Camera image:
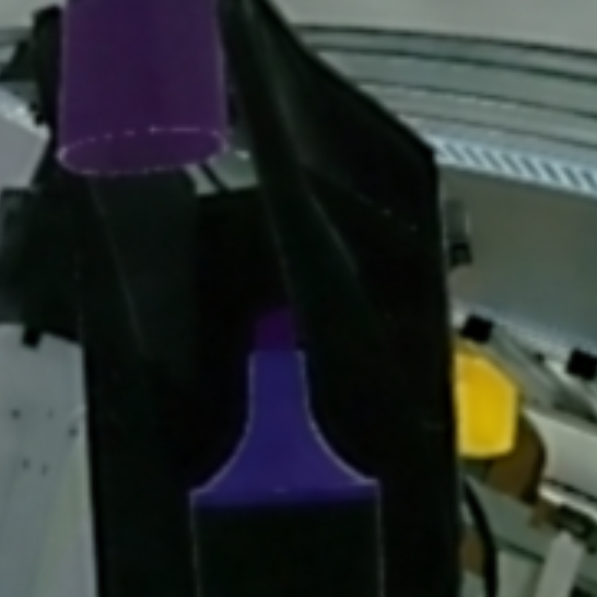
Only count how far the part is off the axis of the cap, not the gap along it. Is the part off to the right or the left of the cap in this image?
The right

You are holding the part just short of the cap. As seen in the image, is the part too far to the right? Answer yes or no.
Yes

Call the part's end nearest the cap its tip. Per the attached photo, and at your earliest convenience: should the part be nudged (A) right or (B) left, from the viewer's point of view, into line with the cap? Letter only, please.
B

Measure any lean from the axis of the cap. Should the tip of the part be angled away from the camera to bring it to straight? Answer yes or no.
yes

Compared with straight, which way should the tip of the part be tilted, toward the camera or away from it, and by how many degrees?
Away from the camera, 8.3°

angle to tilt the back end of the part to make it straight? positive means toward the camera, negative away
+8.3°

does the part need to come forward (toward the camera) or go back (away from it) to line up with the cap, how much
back, 6.6 mm
